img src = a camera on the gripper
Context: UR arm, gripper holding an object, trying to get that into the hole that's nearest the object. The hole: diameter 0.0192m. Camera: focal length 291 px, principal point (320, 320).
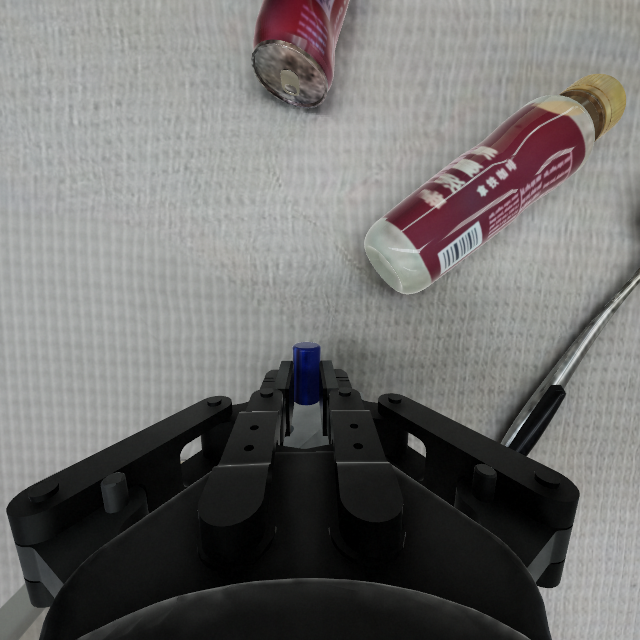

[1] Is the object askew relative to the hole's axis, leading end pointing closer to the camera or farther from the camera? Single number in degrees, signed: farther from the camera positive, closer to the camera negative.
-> +8

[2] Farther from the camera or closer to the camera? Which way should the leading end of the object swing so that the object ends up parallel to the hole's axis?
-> Closer

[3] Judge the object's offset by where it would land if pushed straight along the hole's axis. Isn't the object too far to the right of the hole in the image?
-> Yes

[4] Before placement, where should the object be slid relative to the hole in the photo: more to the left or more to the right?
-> It should be slid more to the left.

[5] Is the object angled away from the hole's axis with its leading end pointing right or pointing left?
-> Left

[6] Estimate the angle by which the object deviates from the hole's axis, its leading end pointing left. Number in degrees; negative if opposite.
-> +10

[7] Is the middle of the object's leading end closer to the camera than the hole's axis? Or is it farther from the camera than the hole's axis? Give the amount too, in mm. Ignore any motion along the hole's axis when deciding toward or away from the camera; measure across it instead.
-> Closer, 10.2 mm

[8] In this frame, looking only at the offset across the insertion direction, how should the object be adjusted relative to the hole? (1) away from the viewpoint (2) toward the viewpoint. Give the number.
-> 1
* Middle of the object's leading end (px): (306, 399)
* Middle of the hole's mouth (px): (277, 432)
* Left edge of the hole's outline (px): (260, 436)
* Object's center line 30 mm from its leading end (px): (306, 345)
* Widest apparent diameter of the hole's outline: 35 px
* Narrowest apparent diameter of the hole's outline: 14 px
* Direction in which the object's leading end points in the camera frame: [-0.01, 0.98, 0.19]
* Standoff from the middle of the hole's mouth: 17.9 mm
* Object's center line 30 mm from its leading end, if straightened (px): (295, 345)
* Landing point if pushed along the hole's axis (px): (313, 430)
